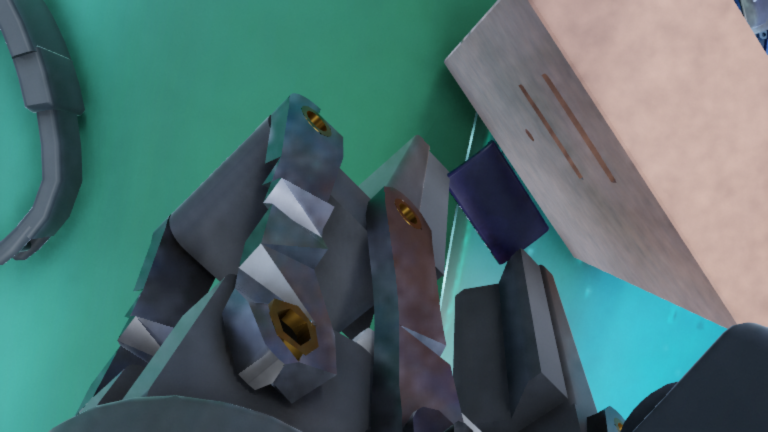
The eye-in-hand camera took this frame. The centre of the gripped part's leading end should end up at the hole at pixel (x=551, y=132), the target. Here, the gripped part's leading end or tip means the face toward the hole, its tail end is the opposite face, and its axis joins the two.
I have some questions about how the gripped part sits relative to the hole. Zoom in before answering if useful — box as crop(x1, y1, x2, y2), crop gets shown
crop(390, 0, 670, 280)
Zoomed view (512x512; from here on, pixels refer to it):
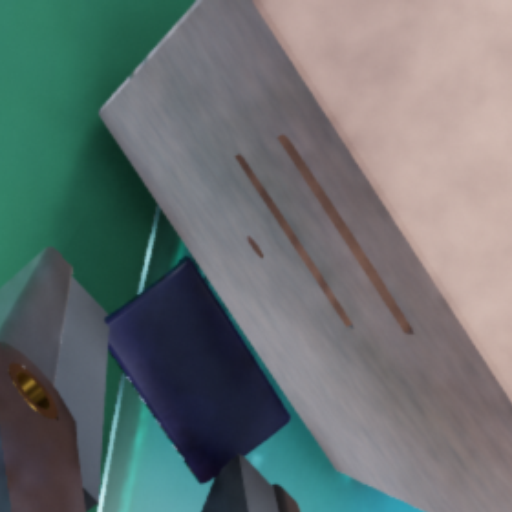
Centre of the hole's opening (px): [295, 242]
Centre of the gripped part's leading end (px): [241, 340]
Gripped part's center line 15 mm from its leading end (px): [150, 407]
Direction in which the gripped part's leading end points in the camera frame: [0.81, -0.59, -0.01]
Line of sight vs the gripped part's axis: 80°
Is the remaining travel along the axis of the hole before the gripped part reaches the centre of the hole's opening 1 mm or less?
No
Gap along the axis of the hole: 15.2 mm
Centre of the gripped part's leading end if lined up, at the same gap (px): [204, 304]
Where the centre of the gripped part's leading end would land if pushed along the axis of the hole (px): [337, 274]
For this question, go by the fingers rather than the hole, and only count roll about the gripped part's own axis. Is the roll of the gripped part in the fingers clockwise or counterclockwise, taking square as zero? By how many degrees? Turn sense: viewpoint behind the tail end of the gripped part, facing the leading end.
Clockwise, 8°
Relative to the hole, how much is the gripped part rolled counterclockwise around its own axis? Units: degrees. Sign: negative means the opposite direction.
-15
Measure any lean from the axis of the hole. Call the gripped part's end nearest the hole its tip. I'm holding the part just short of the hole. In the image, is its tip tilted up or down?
Up
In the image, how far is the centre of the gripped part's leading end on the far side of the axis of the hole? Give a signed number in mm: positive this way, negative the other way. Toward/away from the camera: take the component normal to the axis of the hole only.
-8.1
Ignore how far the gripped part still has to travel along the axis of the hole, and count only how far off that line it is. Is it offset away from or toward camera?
Toward
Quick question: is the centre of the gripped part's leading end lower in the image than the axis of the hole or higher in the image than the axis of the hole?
Lower
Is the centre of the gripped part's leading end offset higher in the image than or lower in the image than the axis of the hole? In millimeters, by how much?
Lower, 6.9 mm
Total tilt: 2°
